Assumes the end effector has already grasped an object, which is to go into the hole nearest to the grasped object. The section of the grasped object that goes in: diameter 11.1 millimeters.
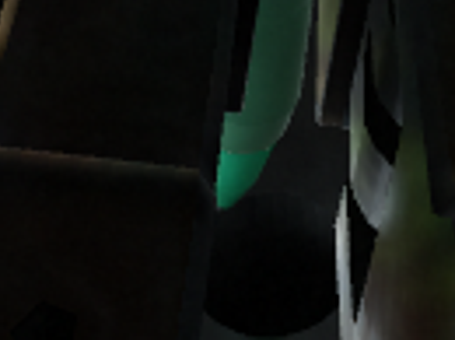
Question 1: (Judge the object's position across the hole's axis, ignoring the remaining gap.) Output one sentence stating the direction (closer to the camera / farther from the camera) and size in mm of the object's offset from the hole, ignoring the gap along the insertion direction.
The object is 5.9 mm farther from the camera.
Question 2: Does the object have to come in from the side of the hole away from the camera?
Yes
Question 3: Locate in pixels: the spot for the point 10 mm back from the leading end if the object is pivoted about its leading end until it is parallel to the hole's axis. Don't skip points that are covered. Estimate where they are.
(219, 134)
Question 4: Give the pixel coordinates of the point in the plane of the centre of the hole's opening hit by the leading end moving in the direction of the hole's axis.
(225, 216)
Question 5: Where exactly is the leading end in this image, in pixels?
(224, 201)
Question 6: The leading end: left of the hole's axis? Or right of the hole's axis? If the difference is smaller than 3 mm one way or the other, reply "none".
Left
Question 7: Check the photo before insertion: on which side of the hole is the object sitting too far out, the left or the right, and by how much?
The left, 4.2 mm
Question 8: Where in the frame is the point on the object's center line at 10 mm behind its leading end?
(235, 132)
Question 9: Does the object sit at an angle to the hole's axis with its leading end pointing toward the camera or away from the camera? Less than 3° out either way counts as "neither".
neither
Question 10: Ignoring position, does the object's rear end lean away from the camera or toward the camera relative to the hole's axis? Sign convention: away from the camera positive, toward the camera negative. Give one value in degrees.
+1
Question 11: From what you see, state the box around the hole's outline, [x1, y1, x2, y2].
[187, 193, 354, 337]
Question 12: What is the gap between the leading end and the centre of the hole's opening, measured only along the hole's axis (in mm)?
2.4
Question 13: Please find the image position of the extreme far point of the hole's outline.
(265, 193)
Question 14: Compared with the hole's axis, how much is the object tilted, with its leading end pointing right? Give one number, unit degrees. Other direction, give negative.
-9
